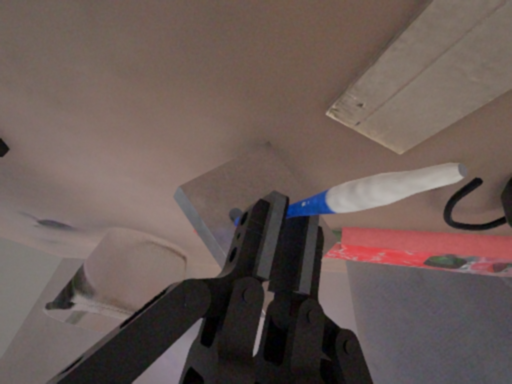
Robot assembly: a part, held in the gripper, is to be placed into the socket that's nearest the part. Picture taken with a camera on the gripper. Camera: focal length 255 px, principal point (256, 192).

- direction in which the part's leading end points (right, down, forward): [-0.39, 0.18, 0.90]
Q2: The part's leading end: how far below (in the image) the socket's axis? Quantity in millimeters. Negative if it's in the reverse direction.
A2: +8
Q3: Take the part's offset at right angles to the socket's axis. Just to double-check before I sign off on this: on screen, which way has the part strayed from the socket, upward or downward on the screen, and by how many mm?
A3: Downward, 8 mm
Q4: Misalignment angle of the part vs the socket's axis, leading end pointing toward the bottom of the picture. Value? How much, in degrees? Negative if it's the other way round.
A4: -11
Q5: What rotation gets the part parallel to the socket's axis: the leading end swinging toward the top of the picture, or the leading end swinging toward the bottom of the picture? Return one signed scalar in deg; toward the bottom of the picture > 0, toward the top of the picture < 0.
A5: +11
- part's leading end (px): (234, 224)
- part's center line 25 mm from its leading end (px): (246, 221)
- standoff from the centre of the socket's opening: 3 mm
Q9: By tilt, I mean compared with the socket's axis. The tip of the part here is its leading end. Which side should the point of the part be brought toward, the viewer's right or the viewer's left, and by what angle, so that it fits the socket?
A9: The viewer's left, 3°
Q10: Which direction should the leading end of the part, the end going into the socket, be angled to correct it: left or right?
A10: left
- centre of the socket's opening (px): (236, 215)
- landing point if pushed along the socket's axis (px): (233, 225)
